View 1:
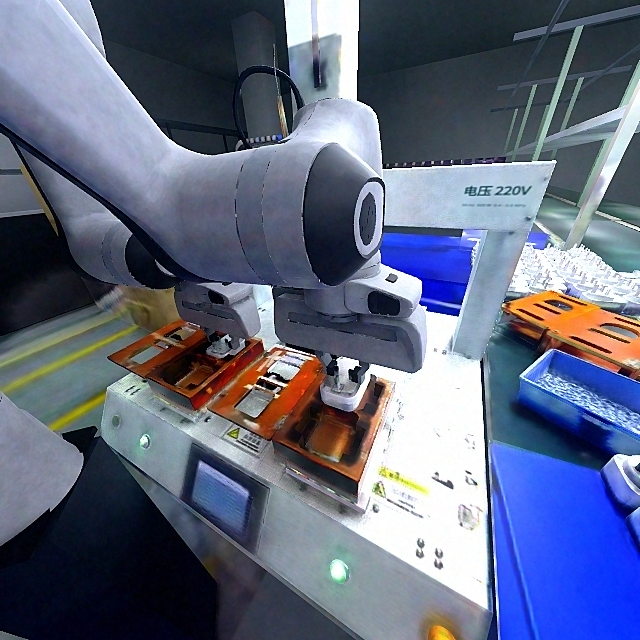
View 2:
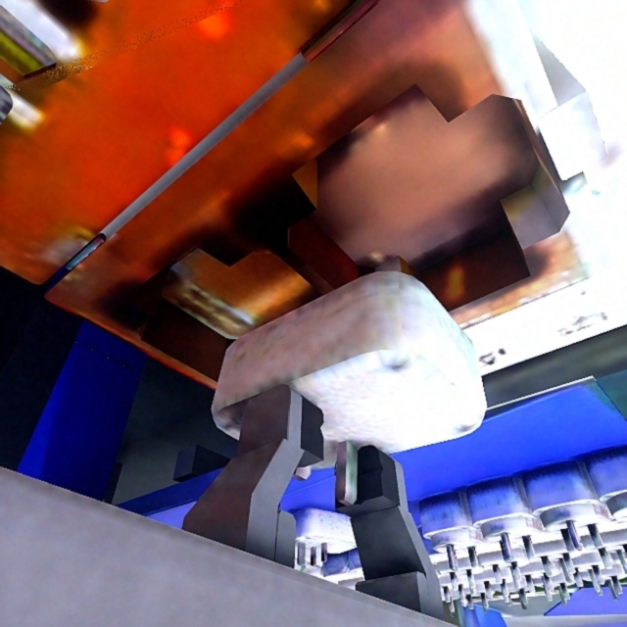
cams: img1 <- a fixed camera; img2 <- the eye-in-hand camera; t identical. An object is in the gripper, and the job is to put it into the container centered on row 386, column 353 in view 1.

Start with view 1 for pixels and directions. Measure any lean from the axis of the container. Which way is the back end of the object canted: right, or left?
It's canted left.
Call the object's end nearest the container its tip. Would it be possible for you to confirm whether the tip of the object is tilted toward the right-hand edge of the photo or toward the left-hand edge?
It is tilted toward the right-hand edge.
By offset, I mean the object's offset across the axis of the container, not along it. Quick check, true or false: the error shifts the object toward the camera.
True
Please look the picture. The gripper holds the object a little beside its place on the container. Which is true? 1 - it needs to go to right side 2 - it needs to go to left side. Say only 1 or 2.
1
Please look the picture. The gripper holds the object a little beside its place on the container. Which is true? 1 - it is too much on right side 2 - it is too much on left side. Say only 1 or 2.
2
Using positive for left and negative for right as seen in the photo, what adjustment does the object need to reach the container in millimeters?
-10.5 mm
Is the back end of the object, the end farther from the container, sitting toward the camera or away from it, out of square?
Toward the camera
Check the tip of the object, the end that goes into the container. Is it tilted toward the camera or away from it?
Away from it
